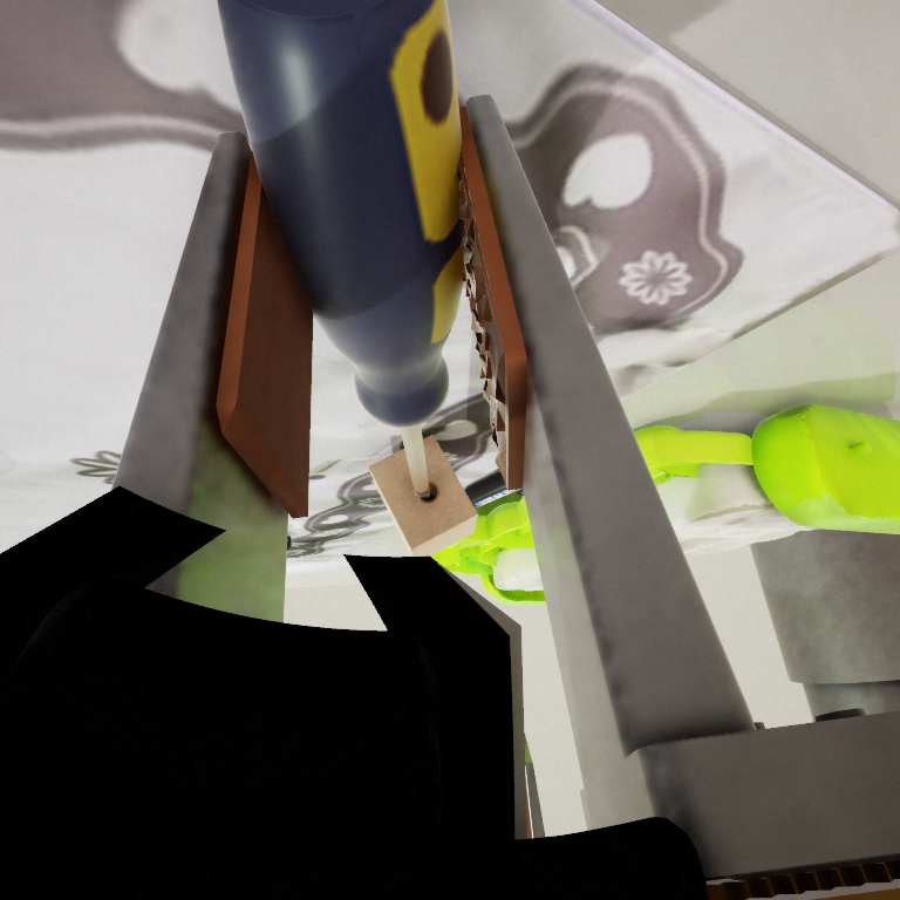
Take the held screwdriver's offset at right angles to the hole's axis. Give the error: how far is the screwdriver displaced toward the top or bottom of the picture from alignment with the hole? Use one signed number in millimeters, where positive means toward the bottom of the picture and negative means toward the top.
+1.9 mm

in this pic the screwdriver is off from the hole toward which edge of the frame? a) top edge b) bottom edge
b

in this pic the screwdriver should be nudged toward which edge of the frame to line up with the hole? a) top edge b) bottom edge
a

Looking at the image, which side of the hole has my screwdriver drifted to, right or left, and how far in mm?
Left, 2.0 mm
